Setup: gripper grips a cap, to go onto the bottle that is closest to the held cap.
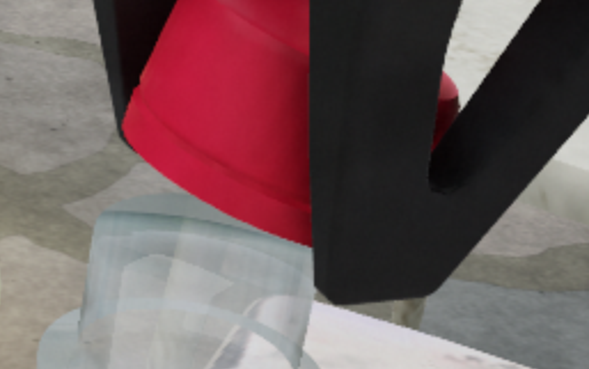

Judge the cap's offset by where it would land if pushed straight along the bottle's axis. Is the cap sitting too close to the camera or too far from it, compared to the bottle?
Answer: Too close

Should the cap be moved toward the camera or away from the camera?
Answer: away from the camera

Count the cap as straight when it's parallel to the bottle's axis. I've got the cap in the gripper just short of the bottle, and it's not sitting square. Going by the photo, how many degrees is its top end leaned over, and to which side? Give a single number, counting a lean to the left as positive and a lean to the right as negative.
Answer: -14°

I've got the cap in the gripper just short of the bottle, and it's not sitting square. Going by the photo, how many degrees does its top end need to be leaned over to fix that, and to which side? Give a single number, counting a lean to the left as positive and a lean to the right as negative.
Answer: 14°

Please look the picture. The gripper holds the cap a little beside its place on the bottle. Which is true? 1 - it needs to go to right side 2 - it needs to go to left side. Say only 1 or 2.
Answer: 2

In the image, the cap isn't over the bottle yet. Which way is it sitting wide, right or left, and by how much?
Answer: Right, 4.1 mm

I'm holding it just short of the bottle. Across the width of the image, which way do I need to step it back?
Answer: To the left.

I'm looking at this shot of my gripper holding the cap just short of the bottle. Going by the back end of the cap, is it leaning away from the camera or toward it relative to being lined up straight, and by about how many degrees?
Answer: Away from the camera, 7°

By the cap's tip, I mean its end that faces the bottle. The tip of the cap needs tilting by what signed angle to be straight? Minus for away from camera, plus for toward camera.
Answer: -7°
